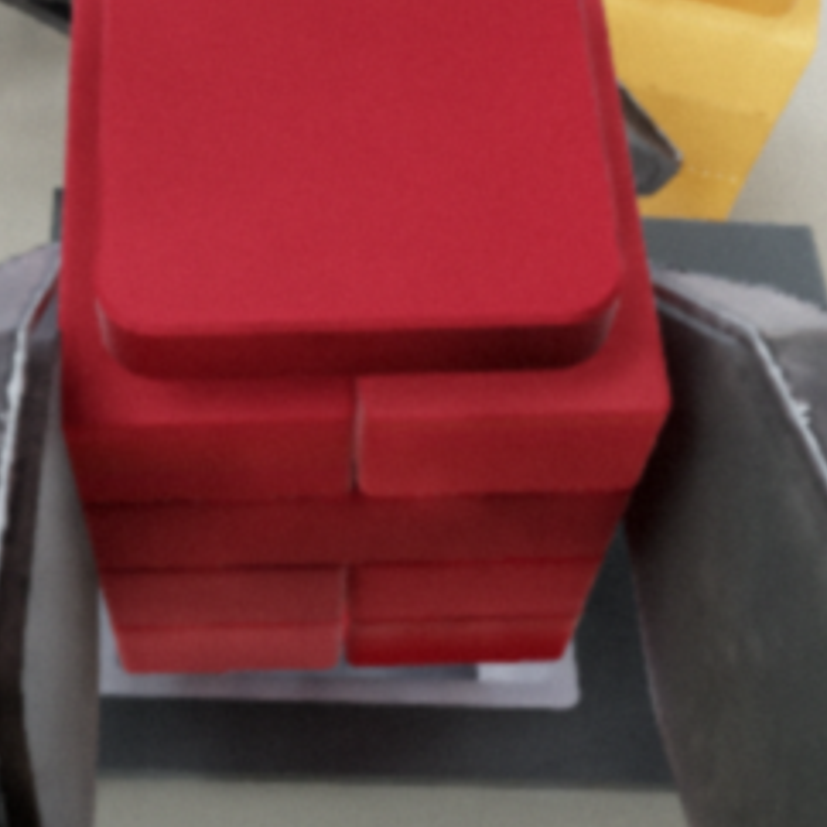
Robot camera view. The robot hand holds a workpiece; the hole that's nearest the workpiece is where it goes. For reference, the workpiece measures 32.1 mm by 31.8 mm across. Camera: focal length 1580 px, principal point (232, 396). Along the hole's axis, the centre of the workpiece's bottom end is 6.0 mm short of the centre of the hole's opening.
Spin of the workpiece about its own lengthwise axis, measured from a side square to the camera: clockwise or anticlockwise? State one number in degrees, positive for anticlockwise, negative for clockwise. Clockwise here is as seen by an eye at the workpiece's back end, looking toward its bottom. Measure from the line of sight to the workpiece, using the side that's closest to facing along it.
5
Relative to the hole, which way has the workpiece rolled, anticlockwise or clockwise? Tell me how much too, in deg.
1° anticlockwise
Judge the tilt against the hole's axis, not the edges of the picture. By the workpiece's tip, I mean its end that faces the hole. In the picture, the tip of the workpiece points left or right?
right
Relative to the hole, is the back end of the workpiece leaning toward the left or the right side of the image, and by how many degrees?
Toward the left side, 5 degrees
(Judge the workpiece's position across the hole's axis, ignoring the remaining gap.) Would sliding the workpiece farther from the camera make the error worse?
No
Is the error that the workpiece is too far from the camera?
No
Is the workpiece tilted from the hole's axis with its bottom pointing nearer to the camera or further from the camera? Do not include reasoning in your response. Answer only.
Further
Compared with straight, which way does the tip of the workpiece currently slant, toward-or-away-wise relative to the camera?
Away from the camera
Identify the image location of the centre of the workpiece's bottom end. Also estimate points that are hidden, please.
(332, 473)
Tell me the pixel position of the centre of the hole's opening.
(326, 485)
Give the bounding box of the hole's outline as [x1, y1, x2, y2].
[112, 311, 551, 682]
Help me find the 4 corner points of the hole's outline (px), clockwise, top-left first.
(128, 311), (509, 328), (551, 682), (112, 669)
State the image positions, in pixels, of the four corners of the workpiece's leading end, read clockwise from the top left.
(127, 307), (519, 294), (565, 663), (121, 676)
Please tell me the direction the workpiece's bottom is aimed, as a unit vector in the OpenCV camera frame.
[0.03, 0.49, 0.87]
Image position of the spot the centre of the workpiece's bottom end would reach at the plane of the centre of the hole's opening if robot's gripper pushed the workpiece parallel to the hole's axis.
(322, 511)
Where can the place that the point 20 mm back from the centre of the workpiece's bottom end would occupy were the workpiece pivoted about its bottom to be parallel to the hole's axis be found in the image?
(370, 323)
